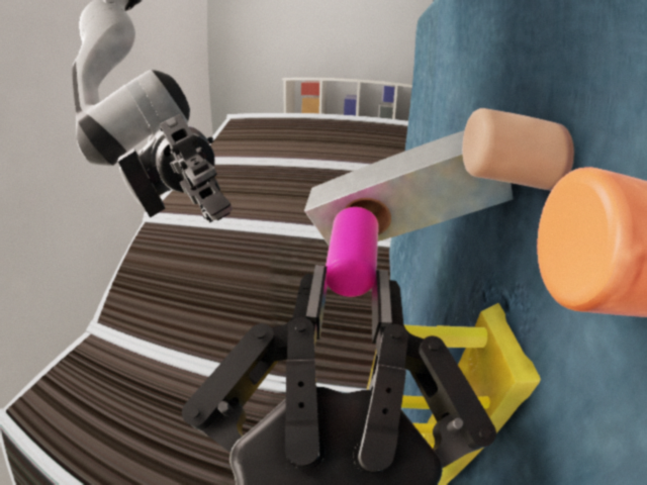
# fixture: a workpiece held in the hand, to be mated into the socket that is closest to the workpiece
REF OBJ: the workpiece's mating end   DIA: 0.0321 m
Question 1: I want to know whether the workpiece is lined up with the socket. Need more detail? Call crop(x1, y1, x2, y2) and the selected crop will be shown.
crop(250, 150, 420, 320)
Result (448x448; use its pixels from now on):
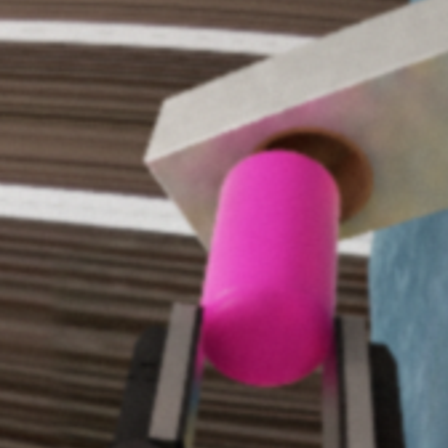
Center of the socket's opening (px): [307, 181]
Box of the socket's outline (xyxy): [249, 132, 367, 226]
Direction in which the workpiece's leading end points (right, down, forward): [0.13, -0.61, 0.78]
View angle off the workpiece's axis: 34.8°
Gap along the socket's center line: 11 mm
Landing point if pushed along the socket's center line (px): [282, 175]

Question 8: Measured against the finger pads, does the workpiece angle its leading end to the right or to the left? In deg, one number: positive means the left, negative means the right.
-1.8

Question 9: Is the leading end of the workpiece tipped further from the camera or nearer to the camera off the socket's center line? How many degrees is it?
Further, 4.0°

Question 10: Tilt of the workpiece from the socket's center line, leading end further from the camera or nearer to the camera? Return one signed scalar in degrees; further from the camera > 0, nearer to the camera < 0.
4.0

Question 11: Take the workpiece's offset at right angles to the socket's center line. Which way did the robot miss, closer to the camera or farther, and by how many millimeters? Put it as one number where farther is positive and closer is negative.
-2 mm
